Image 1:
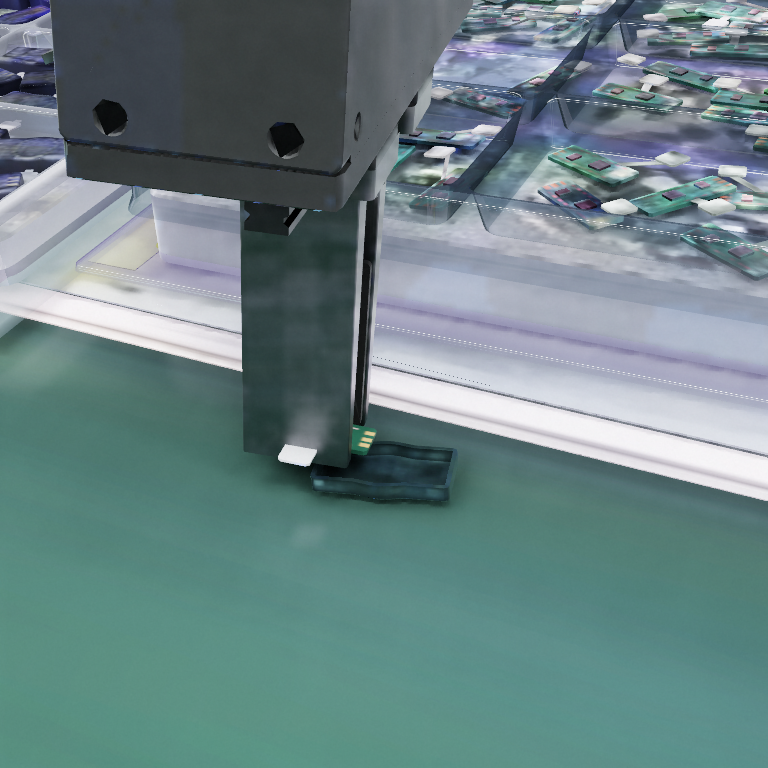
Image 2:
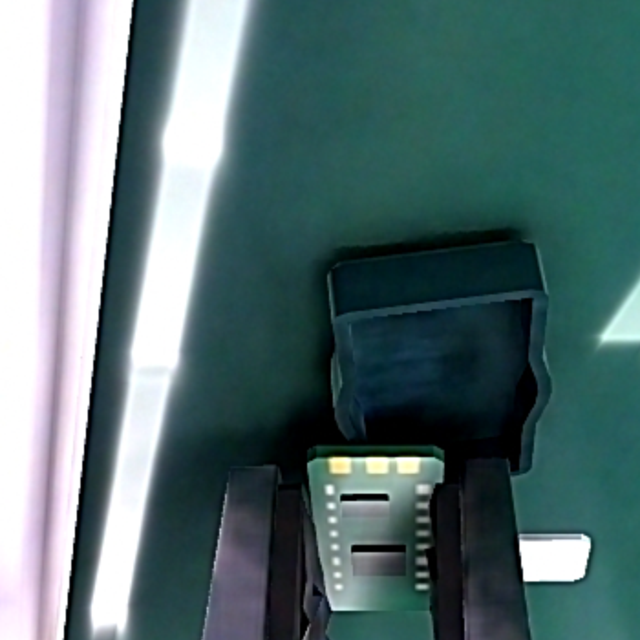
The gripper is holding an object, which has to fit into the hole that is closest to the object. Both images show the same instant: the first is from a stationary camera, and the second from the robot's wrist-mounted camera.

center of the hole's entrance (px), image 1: (384, 463)
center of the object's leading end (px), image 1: (314, 433)
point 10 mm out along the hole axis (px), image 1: (381, 429)
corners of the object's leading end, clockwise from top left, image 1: (265, 411), (377, 433), (366, 456), (251, 433)
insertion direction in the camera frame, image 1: [0.06, 0.82, 0.58]
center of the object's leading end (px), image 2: (378, 528)
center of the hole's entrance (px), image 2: (443, 403)
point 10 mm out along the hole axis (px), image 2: (463, 527)
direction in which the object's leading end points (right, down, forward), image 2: [0.00, -0.73, 0.69]
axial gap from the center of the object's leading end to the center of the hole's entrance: 2 mm
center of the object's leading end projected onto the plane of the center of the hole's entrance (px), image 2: (375, 502)
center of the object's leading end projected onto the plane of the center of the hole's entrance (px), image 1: (315, 441)

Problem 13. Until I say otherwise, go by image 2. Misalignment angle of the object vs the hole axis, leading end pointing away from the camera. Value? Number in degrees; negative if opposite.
7

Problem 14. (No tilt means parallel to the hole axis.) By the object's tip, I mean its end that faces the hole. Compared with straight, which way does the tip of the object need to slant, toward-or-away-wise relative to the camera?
Toward the camera

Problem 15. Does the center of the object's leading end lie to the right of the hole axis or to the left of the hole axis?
left

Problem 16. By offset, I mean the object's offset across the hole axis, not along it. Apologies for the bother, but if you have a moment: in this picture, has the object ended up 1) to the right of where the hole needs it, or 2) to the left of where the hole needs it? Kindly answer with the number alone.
2

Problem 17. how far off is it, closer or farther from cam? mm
farther, 18 mm

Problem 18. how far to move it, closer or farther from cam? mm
closer, 18 mm

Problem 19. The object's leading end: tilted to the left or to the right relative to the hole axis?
right
